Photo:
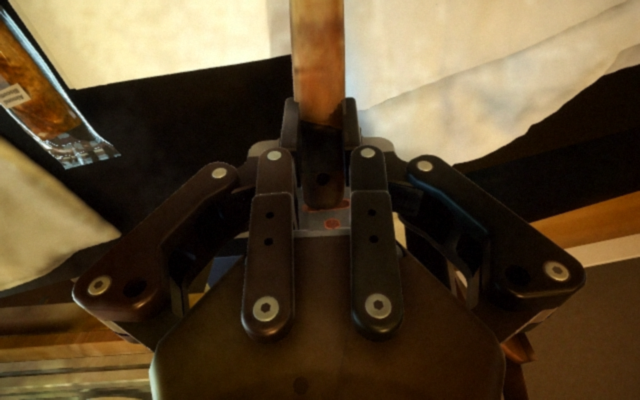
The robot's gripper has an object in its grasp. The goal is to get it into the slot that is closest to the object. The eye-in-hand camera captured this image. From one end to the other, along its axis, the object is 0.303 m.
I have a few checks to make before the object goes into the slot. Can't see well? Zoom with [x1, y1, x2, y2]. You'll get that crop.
[230, 50, 410, 230]
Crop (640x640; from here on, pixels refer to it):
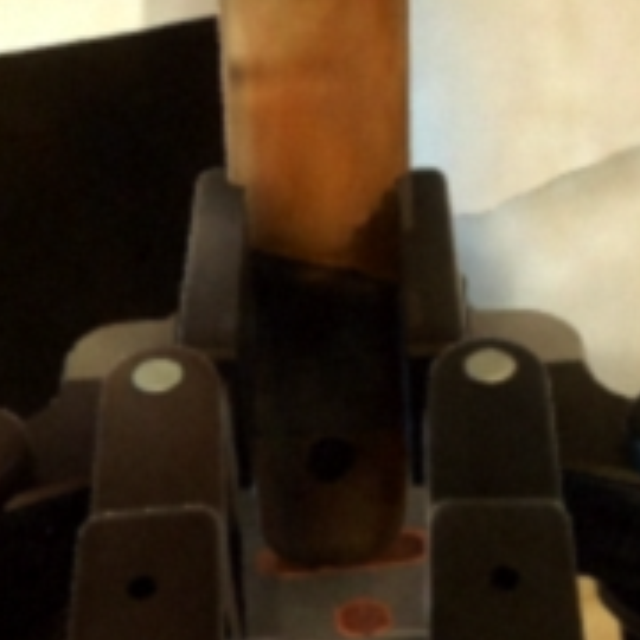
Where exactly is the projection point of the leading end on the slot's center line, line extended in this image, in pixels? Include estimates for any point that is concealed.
(349, 544)
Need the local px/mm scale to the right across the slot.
6.3
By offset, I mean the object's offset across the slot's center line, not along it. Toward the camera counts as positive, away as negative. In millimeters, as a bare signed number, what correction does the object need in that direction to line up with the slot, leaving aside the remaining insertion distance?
-2.2
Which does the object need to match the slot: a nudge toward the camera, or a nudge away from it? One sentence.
It needs a nudge away from the camera.
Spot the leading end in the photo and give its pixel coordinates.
(333, 554)
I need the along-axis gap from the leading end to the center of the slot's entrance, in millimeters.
1.4
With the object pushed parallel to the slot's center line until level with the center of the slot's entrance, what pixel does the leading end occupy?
(333, 560)
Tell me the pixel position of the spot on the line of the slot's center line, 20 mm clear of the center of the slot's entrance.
(345, 448)
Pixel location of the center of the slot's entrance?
(349, 551)
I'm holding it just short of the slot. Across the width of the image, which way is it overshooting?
To the left.
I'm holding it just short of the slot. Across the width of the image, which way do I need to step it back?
To the right.
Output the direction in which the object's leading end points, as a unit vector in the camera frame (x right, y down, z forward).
[0.04, 0.78, 0.62]
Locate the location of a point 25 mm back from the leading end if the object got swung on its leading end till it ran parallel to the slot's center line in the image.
(327, 422)
